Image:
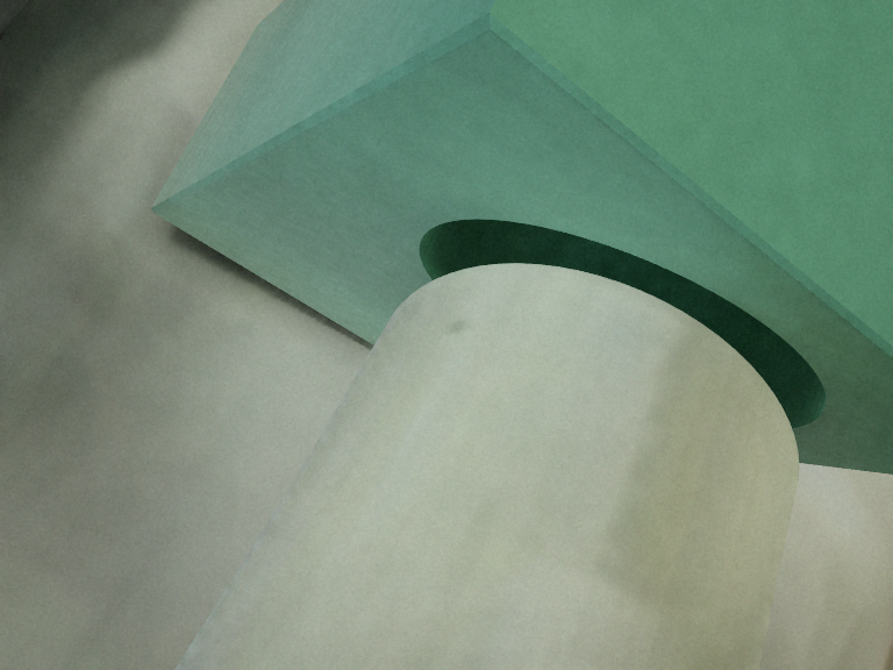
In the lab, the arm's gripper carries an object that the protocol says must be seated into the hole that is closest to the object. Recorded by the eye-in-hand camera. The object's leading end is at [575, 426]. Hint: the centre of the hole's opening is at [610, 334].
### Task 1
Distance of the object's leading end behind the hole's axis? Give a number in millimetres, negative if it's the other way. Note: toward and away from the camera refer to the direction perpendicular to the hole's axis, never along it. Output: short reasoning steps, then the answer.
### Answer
Leading end at [575, 426], hole at [610, 334]
Gap along the axis ≈ 14.9 mm
Pushed straight in, it lands at [614, 336]
Its miss has a component of 0.1 px toward the viewer
Scale that way ≈ 2.1 px/mm
Offset = 0.1 / 2.1 = 0.0 mm
=> 0.0

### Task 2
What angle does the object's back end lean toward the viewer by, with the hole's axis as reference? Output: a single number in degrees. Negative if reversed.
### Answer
+24

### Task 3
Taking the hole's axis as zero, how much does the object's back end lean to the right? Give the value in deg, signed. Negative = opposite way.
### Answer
+1

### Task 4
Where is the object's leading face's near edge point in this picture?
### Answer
[636, 284]

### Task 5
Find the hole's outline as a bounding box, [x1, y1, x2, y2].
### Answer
[419, 219, 825, 429]

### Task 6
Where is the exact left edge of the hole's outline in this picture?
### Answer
[419, 254]

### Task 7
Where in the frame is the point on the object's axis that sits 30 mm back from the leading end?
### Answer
[503, 603]

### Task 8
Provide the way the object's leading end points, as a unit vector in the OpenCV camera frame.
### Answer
[0.39, -0.68, 0.62]

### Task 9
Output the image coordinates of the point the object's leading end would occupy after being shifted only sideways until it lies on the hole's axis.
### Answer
[571, 425]

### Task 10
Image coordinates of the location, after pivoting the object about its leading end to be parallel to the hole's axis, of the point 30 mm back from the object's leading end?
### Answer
[491, 623]
